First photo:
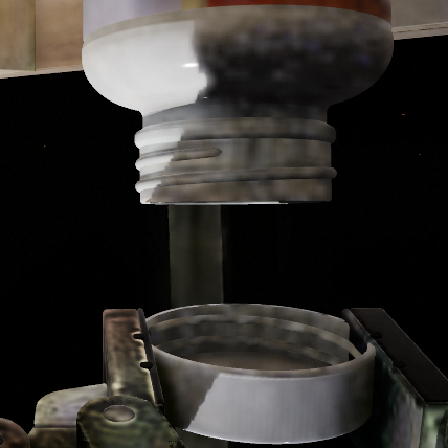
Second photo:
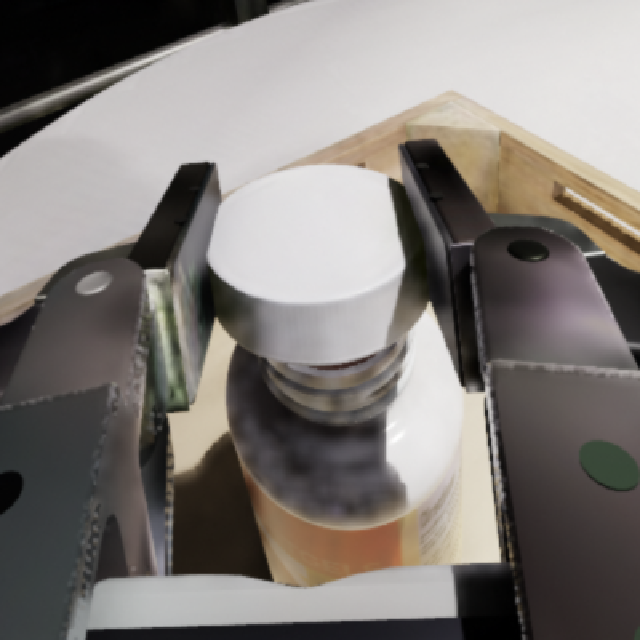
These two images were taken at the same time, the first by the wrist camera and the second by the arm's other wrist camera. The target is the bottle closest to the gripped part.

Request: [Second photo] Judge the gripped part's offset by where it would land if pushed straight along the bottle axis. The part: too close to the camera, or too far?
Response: Too close
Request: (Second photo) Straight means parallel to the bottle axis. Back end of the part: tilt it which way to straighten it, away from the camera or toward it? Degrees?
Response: Toward the camera, 10°
